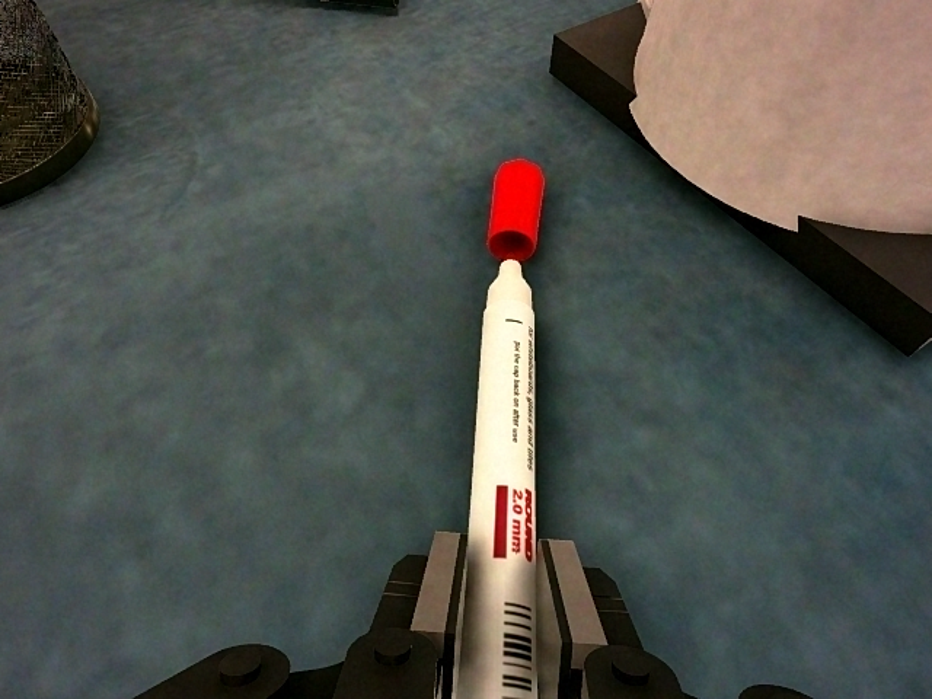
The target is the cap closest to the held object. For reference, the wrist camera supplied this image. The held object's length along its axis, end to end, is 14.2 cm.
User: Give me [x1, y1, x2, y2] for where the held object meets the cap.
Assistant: [430, 200, 580, 350]
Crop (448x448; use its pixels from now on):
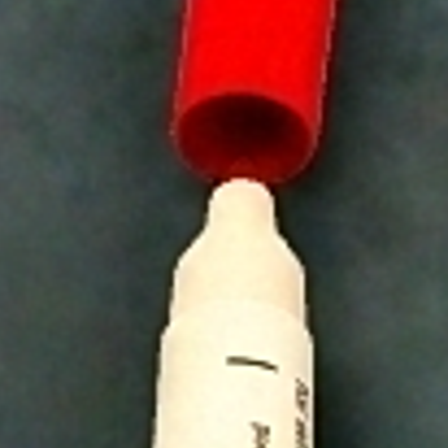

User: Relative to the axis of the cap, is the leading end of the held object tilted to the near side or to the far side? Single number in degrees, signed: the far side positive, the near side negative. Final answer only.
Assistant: 5

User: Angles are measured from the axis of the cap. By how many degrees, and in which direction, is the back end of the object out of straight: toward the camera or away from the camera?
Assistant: 5°, toward the camera

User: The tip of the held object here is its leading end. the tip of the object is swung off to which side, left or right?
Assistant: left

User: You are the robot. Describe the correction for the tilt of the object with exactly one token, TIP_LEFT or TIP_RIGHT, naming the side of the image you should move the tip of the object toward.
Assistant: TIP_RIGHT

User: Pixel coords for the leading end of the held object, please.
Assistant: [242, 163]

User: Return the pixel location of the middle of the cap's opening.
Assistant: [244, 139]

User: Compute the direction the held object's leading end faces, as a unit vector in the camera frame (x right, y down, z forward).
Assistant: [0.07, -0.78, 0.62]

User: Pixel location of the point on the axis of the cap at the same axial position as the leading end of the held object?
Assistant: [241, 164]

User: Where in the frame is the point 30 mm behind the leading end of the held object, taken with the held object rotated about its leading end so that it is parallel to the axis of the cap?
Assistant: [214, 396]
